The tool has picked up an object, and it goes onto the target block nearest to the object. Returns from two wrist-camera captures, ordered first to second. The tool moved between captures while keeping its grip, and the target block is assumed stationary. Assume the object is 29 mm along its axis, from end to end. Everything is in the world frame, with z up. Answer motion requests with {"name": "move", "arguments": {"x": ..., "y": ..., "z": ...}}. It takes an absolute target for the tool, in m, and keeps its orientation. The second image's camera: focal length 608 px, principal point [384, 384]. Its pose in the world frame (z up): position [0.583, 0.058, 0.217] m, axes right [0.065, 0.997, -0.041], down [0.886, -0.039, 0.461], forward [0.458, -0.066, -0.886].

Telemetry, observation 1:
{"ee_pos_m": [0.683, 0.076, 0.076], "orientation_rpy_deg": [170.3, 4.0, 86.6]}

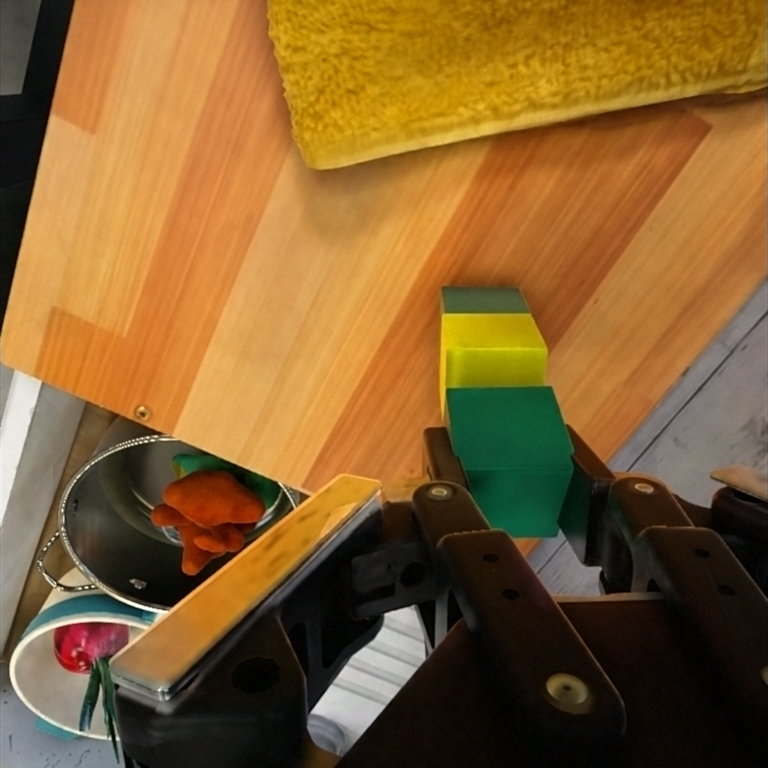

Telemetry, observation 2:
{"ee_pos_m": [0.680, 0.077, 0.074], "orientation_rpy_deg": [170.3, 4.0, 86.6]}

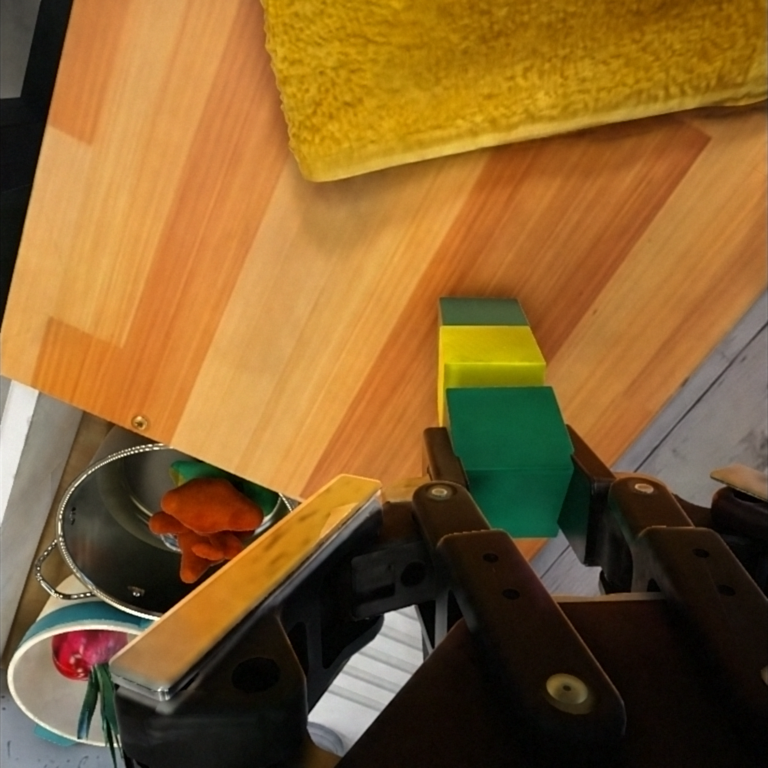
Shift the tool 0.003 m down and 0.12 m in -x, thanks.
{"name": "move", "arguments": {"x": 0.560, "y": 0.077, "z": 0.071}}

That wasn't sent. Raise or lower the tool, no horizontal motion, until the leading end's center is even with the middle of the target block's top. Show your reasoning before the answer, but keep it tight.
Now at [0.680, 0.077, 0.074]
Move by [0.000, 0.000, -0.008]
x: 0.680 + 0.000 = 0.680
y: 0.077 + 0.000 = 0.077
z: 0.074 - 0.008 = 0.066
Final answer: {"name": "move", "arguments": {"x": 0.680, "y": 0.077, "z": 0.066}}

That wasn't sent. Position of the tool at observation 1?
[0.683, 0.076, 0.076]
